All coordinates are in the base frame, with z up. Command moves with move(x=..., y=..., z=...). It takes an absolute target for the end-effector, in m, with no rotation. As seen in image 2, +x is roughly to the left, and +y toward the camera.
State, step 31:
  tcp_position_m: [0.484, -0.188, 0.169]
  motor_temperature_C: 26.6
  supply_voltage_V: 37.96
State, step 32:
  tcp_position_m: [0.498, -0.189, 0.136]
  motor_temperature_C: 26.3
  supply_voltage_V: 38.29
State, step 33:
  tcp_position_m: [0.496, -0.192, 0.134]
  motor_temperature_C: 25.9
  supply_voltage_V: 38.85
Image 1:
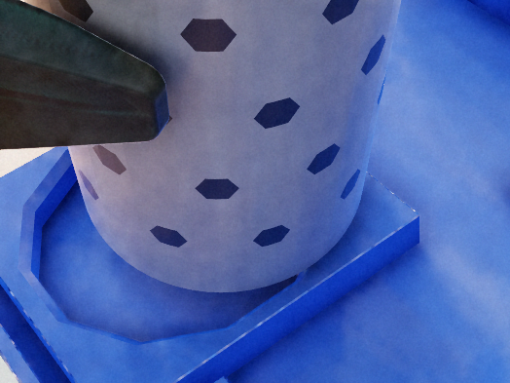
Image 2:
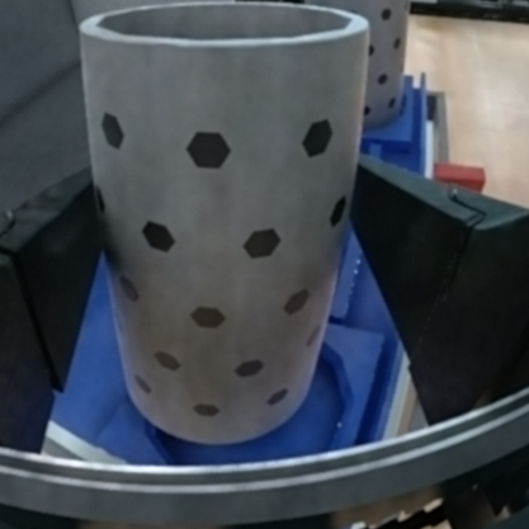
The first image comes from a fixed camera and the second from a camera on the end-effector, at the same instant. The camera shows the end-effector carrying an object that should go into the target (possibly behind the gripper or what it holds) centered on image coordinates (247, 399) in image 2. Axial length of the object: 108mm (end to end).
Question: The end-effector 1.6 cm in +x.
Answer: move(x=0.512, y=-0.192, z=0.134)
